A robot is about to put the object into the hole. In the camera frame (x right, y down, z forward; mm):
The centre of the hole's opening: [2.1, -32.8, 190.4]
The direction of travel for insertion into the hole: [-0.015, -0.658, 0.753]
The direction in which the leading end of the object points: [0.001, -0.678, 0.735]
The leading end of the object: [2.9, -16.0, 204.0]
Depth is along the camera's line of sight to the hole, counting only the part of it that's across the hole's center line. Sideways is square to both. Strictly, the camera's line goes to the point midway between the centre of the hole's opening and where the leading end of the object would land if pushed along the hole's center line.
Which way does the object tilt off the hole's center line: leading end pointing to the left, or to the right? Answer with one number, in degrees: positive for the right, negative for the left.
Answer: 1.0

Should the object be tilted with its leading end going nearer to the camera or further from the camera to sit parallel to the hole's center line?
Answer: further

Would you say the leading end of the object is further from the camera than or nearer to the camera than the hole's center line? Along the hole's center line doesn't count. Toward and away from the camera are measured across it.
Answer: further
